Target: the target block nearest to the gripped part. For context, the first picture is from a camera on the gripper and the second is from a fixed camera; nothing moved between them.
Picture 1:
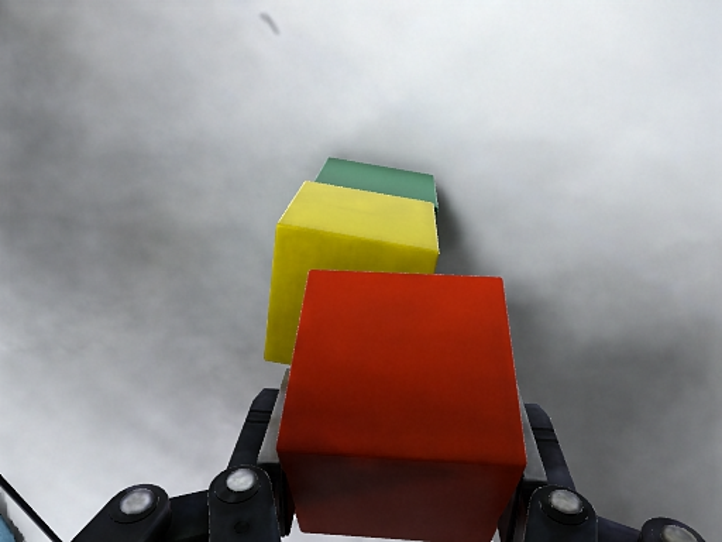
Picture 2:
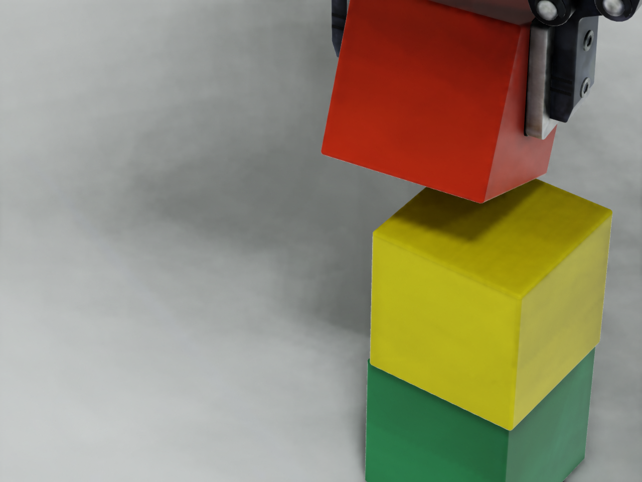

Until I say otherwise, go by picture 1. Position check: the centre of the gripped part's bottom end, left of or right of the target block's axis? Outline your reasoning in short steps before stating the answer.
Leading end at (401, 329), target block at (346, 310)
Gap along the axis ≈ 14.6 mm
Pushed straight on, it lands at (402, 305)
Its miss has a component of 55.2 px right
Scale that way ≈ 3.21 px/mm
Offset = 55.2 / 3.21 = 17.2 mm
So: Right

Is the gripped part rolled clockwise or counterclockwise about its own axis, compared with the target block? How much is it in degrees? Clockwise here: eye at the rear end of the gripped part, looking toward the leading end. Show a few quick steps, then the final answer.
Across its leading end, its midline runs from (316, 325) to (489, 333)
Matched to the target block, that would run from (315, 318) to (486, 341)
So it's rolled about 8° counterclockwise
So: Counterclockwise, 8°

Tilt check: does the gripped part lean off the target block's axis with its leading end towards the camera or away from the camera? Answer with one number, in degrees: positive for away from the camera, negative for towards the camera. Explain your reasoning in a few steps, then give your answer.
If it were straight, the gripped part would be seen about 30° from end-on
It's seen about 53° from end-on
Its rear end leans 53 - 30 = 23° away from the camera, so its leading end points towards the camera
So: -23

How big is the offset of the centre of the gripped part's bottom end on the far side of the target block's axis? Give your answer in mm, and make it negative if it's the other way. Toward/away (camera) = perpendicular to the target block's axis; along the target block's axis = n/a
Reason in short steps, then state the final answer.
Picture 1: leading end at (401, 329), target block at (346, 310)
Picture 2: leading end at (435, 164), target block at (493, 220)
Let g be the gap along the axis, d the offset away from picture 1's camera, and s the offset to the right in picture 1
s ≈ 17.2 mm
In picture 1 it looks 2.0 mm out along the axis: 0.49 g + 0.87 d - 0.09 s = 2.0
In picture 2 it looks 14.4 mm out along the axis: 0.8 g + 0.53 d + 0.29 s = 14.4
Solving: g = 14.5 mm, d = -4.1 mm
So: -4.1
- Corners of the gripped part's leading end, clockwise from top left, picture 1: (308, 267), (503, 275), (477, 380), (322, 372)
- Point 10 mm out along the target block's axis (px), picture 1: (342, 326)
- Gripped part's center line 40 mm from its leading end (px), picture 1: (397, 465)
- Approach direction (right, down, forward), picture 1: [0.08, -0.41, 0.91]
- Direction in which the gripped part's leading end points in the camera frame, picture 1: [0.07, -0.73, 0.68]
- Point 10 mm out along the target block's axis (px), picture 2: (495, 191)
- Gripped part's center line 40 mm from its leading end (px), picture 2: (463, 26)
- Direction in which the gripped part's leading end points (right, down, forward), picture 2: [-0.18, 0.94, 0.29]
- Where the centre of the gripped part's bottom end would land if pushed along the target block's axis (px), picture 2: (433, 206)

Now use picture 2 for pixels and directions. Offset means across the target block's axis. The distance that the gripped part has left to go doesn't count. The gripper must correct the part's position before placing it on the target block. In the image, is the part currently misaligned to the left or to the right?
To the left

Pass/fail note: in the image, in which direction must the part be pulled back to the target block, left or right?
Right

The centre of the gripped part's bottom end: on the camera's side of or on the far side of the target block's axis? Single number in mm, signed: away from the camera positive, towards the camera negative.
4.7

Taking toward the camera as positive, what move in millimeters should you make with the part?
4.7 mm

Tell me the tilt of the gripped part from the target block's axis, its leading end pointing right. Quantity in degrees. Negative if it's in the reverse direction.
-9

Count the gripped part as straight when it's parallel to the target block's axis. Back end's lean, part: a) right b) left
a
